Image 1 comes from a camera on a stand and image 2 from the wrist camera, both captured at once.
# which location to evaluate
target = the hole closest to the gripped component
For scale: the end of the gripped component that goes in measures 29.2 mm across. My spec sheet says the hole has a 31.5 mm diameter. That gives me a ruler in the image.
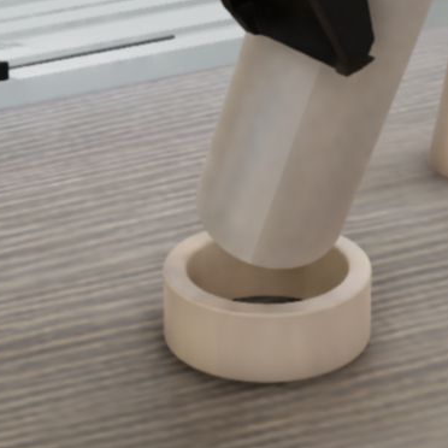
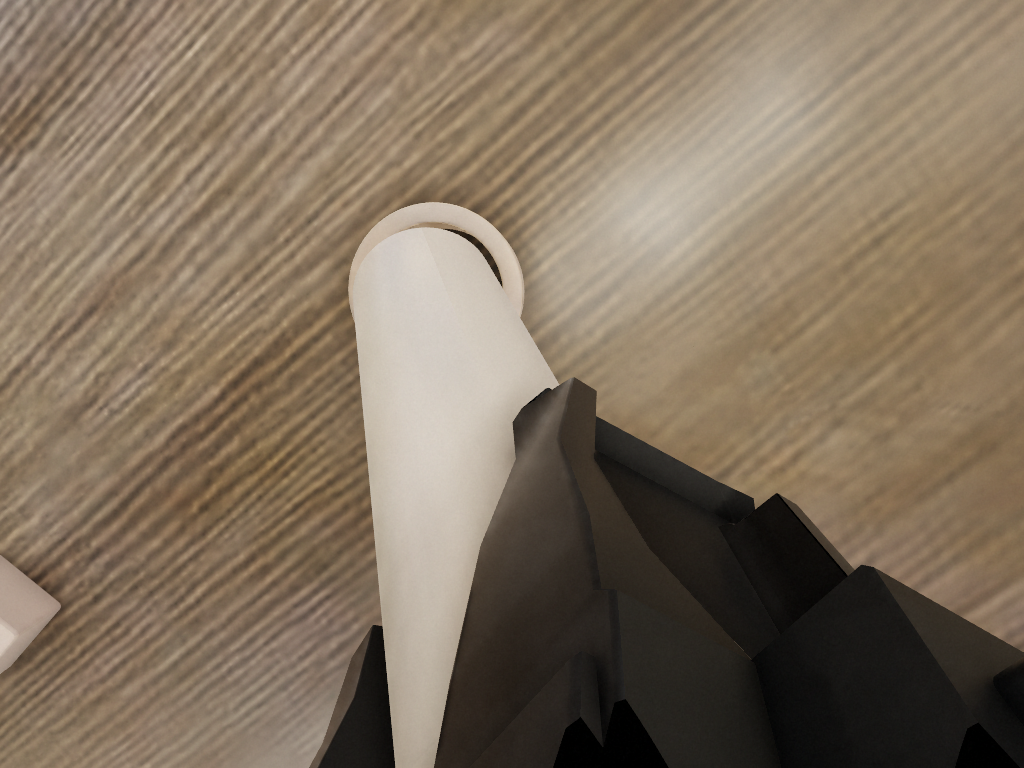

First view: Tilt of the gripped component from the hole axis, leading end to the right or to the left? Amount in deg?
Left, 11.6°
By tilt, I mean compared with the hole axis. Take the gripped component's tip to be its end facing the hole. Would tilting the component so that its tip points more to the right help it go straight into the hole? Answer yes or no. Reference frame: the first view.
yes
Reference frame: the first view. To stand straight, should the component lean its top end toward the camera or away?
away
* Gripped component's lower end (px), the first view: [269, 207]
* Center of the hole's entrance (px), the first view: [267, 265]
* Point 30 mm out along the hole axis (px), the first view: [267, 124]
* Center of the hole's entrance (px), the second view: [434, 293]
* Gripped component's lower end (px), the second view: [425, 295]
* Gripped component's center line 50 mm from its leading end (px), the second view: [476, 454]
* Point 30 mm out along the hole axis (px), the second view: [402, 297]
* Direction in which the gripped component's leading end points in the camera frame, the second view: [-0.26, -0.56, 0.79]
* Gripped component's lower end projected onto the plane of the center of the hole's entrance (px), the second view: [436, 294]
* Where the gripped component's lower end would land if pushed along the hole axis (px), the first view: [269, 265]
